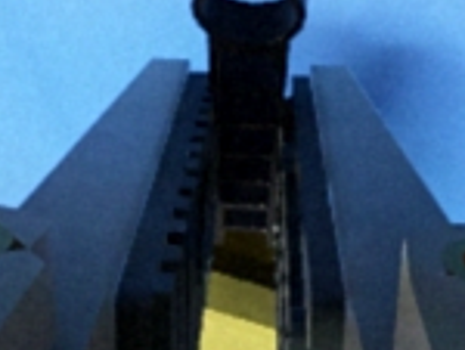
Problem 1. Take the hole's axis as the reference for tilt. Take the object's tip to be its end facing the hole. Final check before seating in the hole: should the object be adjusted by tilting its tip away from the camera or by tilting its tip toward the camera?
It should be adjusted by tilting its tip 2° away from the camera.
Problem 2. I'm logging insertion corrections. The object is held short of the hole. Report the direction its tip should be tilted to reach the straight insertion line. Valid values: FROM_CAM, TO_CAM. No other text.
FROM_CAM
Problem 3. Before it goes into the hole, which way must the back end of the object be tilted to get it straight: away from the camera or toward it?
The back end must be tilted 2° toward the camera.
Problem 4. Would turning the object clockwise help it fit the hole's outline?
Yes.
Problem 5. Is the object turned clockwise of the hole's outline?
No.
